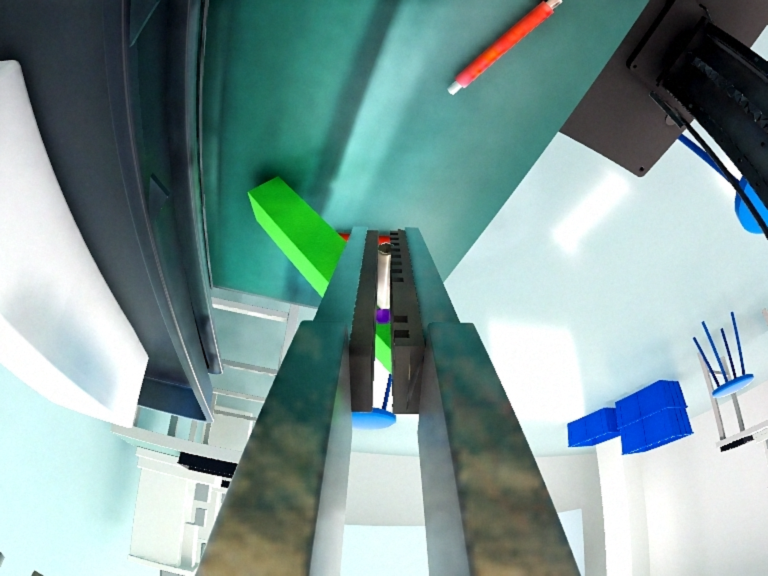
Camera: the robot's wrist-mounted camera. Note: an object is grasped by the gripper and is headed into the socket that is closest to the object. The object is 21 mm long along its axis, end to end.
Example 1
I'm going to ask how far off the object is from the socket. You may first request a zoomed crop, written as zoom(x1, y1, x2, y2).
zoom(290, 210, 460, 380)
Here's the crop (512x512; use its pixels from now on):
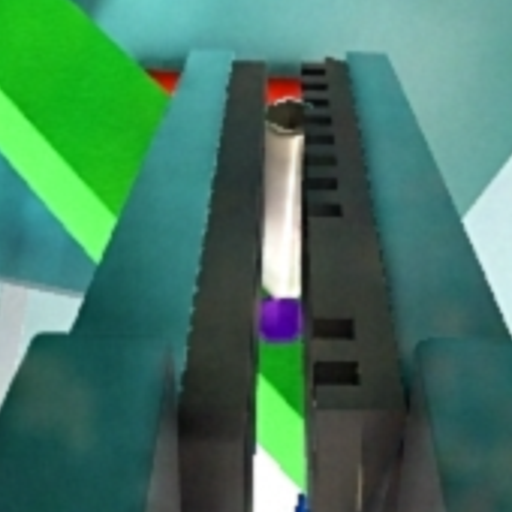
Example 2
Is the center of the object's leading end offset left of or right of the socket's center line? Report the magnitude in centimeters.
Right, 0.05 cm
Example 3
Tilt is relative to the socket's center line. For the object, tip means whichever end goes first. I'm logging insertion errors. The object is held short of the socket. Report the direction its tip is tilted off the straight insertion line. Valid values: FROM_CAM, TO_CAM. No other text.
TO_CAM
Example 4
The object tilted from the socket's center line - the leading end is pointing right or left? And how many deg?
Right, 0.2°
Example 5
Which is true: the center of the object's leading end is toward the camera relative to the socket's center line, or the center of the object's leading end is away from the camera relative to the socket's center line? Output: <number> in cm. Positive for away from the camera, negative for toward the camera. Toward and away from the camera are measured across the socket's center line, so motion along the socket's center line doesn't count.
-0.47
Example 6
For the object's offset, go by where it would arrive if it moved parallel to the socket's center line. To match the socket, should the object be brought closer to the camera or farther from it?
Farther
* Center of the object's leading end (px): [285, 280]
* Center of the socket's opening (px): [279, 318]
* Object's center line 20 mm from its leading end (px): [289, 125]
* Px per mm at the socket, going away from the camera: 8.5
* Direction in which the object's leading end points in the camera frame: [-0.01, 0.61, 0.79]
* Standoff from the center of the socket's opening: 1.45 cm
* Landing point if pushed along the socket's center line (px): [282, 359]
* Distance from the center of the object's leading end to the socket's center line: 0.47 cm
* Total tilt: 2.8°
